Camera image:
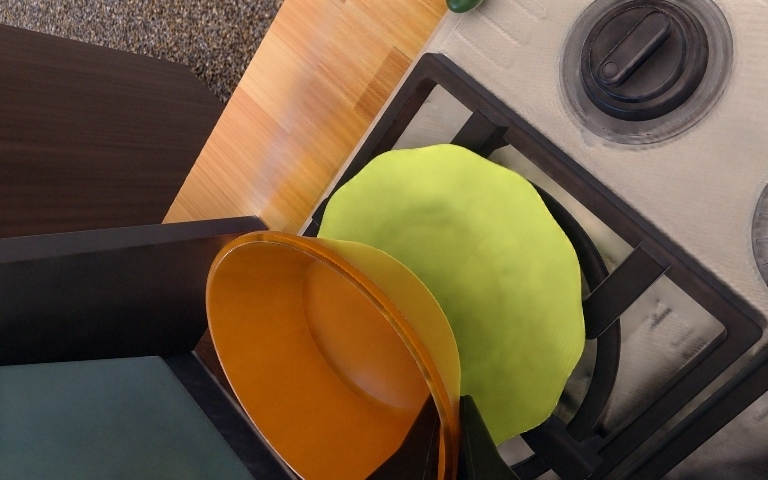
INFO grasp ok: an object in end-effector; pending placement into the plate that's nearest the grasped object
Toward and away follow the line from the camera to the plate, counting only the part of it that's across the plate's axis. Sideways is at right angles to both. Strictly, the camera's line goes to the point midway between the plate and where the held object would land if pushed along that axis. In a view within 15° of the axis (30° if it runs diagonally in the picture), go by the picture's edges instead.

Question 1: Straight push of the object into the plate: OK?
Not yet. Tilt the object's tail end 15° toward the top of the picture and 18° nearer to the camera, pivoting on its leading end. Shift the object 2.3 mm toward the top of the picture and 4.0 mm further from the camera. Then guide it straight in.
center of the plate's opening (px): [422, 306]
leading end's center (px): [379, 330]
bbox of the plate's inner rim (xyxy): [322, 184, 545, 427]
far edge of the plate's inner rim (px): [329, 341]
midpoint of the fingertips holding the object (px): [451, 418]
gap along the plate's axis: 35.8 mm
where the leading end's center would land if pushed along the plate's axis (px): [435, 308]
